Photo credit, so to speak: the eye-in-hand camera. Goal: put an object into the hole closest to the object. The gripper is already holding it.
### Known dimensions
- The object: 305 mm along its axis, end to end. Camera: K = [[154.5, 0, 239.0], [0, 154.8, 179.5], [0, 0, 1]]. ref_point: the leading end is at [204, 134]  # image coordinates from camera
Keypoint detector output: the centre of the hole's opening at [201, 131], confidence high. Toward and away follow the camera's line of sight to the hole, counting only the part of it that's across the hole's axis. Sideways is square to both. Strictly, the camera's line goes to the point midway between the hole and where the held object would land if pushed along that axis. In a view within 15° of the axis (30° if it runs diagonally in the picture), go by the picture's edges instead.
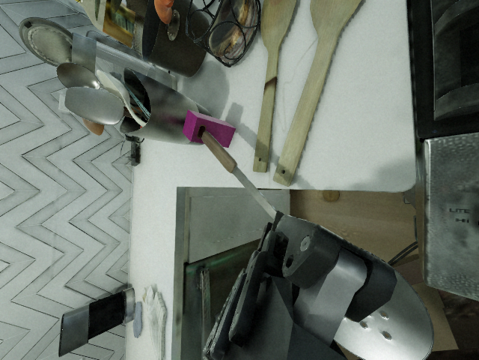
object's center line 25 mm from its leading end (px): [210, 142]
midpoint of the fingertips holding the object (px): [280, 223]
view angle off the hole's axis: 32°
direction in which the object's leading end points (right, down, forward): [-0.56, -0.64, 0.53]
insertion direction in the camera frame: [-0.56, -0.57, 0.60]

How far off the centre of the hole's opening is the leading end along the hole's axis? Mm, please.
Unclear from this far: about 0 to 24 mm. A closer look would settle it.
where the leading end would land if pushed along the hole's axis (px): [203, 133]
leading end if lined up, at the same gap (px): [202, 132]

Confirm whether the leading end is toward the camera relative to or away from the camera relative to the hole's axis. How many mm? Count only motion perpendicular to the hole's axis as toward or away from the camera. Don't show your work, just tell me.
4.7 mm away

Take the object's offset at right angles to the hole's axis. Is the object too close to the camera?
No.

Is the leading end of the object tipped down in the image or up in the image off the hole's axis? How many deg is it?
3° up

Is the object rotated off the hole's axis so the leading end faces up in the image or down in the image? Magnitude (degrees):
3° up

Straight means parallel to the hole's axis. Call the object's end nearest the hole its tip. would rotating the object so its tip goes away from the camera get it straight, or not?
yes

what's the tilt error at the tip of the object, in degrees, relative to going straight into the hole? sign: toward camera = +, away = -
+4°
